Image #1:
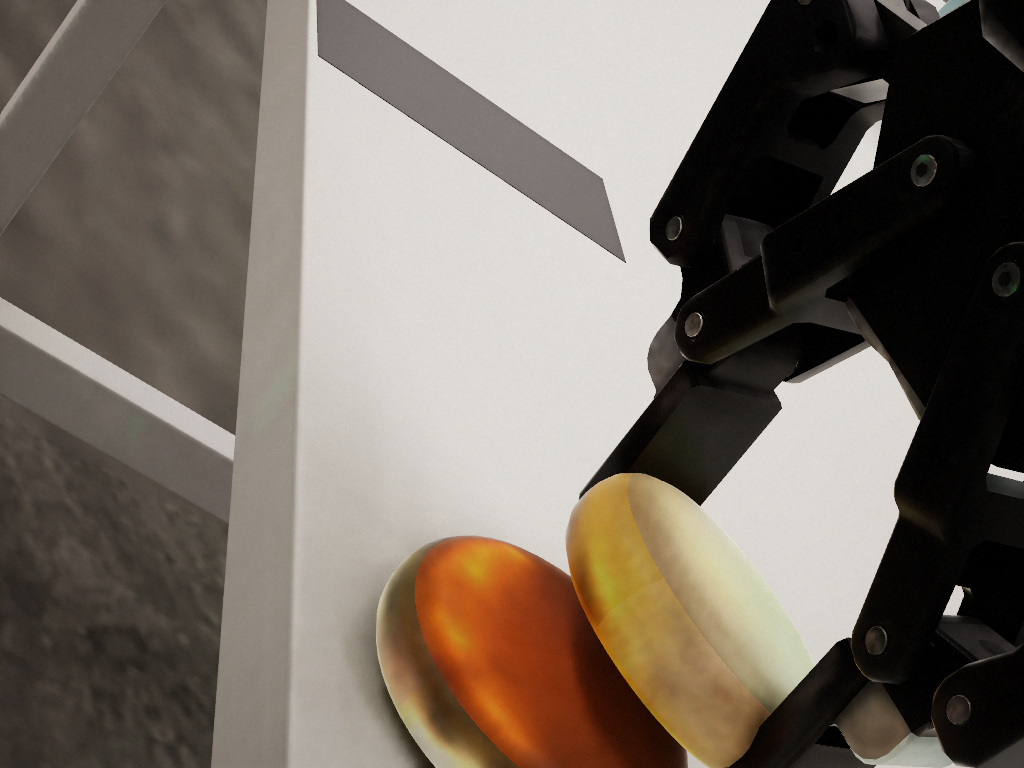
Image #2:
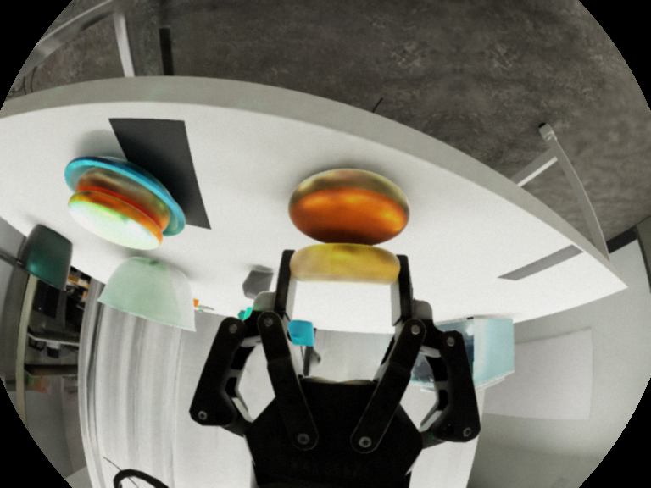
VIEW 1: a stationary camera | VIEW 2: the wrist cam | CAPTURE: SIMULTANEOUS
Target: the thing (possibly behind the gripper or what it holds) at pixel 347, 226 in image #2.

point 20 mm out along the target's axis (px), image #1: (641, 594)
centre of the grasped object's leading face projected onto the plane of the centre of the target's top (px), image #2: (347, 240)
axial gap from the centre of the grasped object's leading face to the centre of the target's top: 7 mm
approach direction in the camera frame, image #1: [-0.62, 0.67, 0.40]
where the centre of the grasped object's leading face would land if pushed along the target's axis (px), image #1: (630, 681)
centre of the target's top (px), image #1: (565, 667)
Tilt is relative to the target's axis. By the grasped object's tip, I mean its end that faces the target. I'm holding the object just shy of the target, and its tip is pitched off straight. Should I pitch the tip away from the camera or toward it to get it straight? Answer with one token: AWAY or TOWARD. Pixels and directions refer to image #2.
AWAY
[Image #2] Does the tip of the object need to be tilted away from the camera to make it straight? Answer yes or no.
yes
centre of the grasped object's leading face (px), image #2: (346, 251)
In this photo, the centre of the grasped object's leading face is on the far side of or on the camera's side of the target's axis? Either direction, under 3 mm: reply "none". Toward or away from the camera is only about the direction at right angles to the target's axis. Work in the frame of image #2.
far side
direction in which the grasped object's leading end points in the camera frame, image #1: [-0.76, 0.60, 0.25]
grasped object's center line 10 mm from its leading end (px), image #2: (346, 268)
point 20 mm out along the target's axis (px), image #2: (346, 262)
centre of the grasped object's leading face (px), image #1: (656, 657)
